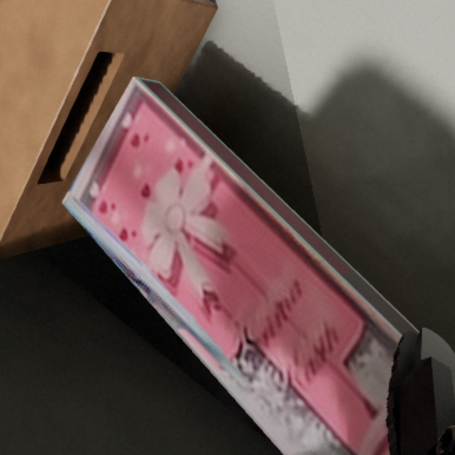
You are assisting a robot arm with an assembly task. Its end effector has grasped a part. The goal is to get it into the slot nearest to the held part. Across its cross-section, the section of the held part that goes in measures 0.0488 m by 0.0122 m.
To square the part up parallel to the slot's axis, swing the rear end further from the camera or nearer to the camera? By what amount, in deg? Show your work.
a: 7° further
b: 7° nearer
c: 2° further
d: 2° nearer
If it were straight, the part would be seen about 61° from end-on
It's seen about 54° from end-on
Its rear end leans 61 - 54 = 7° nearer to the camera, so its leading end points further from the camera
=> a
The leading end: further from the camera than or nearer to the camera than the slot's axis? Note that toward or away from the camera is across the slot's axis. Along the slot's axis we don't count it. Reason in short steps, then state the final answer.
Leading end at x=109, y=142, slot at x=80, y=119
Gap along the axis ≈ 15.2 mm
Pushed straight in, it lands at x=74, y=115
Its miss has a component of 7.8 px nearer to the camera
Scale that way ≈ 1.77 px/mm
Offset = 7.8 / 1.77 = 4.4 mm
=> nearer
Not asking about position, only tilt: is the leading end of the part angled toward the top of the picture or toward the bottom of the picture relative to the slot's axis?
up
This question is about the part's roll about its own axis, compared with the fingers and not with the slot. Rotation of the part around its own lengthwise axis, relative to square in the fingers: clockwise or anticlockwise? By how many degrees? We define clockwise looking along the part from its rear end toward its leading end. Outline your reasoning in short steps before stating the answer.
Across its leading end, its midline runs from x=74, y=202 to x=146, y=77
Square in the fingers, that would run from x=76, y=202 to x=144, y=77
So it's rolled about 2° clockwise
=> 2° clockwise
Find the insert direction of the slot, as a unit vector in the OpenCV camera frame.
[-0.79, -0.59, 0.17]
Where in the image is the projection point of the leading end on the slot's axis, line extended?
x=115, y=146
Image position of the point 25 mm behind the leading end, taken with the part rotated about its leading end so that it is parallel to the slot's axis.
x=169, y=188
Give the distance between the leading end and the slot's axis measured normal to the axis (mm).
4.4
